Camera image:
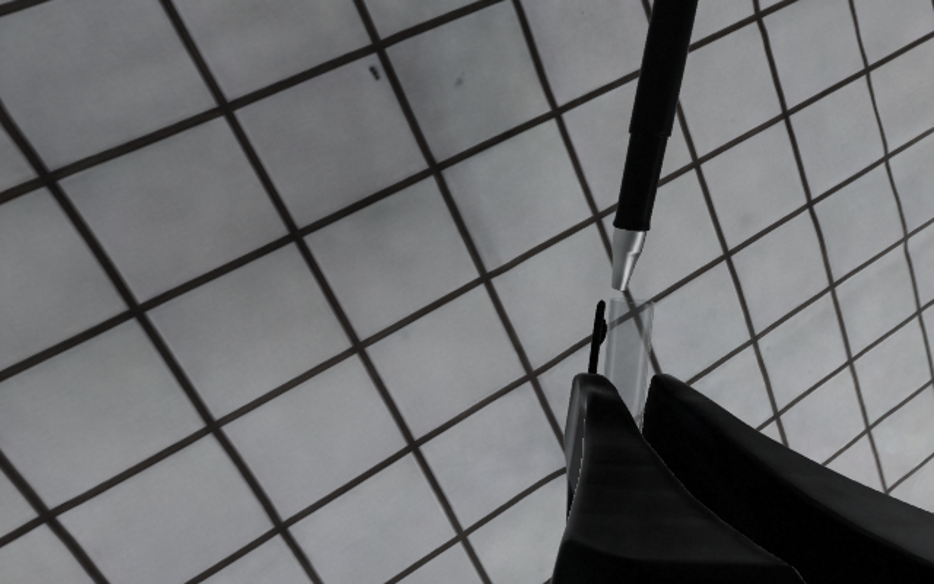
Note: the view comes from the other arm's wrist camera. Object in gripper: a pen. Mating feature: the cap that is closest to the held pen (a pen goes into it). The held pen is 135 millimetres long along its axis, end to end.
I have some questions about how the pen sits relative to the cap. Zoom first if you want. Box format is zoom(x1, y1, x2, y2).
zoom(540, 160, 700, 320)
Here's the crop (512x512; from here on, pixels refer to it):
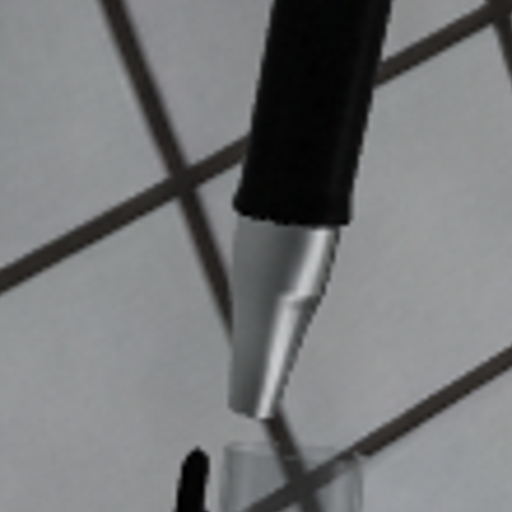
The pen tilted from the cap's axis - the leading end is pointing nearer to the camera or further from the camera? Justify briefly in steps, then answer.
If it were straight, the pen would be seen about 85° from end-on
It's seen about 77° from end-on
Its rear end leans 85 - 77 = 8° nearer to the camera, so its leading end points further from the camera
=> Further
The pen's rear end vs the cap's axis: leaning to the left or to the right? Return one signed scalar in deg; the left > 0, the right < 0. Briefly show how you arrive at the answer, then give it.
Leading end at (251, 415)
20 mm back along its center line: (301, 154)
If it were straight, that would be at (274, 151)
The difference has a component of 27.7 px to the right
At about 13.97 px/mm, that's 27.7 / 13.97 = 2.0 mm
Its rear end leans asin(2.0 / 20) = 6° that way, so its leading end points to the left
=> -6
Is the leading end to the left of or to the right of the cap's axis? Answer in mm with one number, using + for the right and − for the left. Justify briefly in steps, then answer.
Leading end at (251, 415), cap at (293, 450)
Gap along the axis ≈ 1.4 mm
Pushed straight in, it lands at (249, 432)
Its miss has a component of 45.7 px to the left
Scale that way ≈ 14.09 px/mm
Offset = 45.7 / 14.09 = 3.2 mm
=> -3.2
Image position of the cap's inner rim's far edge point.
(293, 443)
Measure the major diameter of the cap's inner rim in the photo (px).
133 px
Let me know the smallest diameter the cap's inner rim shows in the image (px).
14 px
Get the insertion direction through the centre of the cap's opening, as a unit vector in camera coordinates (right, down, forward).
[-0.05, 0.99, 0.12]
